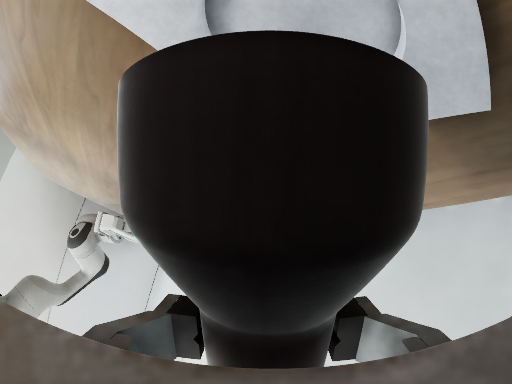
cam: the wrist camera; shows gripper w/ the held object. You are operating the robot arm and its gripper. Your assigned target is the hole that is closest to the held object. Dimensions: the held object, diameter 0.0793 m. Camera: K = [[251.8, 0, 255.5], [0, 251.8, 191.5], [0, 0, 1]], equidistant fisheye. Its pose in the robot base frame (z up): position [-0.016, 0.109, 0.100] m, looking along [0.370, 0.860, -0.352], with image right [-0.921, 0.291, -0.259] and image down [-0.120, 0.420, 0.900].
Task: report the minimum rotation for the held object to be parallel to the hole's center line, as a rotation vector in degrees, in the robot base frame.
[34, 3, 0]
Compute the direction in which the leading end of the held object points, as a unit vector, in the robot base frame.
[0.04, -0.56, -0.83]
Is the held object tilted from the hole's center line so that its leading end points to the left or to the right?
Left
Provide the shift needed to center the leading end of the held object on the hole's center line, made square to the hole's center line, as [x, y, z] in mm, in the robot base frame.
[0.1, 3.7, 0.0]
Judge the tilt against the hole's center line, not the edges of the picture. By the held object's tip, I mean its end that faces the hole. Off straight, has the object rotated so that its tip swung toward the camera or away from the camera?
Toward the camera
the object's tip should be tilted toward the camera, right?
no
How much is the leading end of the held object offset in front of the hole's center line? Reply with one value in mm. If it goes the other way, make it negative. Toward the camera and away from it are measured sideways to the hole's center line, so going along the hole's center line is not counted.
+3.3
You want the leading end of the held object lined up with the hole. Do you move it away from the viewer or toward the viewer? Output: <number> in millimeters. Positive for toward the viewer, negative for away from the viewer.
-3.3
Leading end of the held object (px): (272, 93)
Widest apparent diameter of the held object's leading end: 307 px
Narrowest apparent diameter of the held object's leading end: 83 px
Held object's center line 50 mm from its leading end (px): (269, 266)
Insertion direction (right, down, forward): [0.26, -0.90, 0.35]
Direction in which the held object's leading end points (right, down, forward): [0.01, -0.98, -0.18]
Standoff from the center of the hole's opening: 33.4 mm
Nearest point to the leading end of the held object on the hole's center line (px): (275, 102)
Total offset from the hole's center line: 3.7 mm
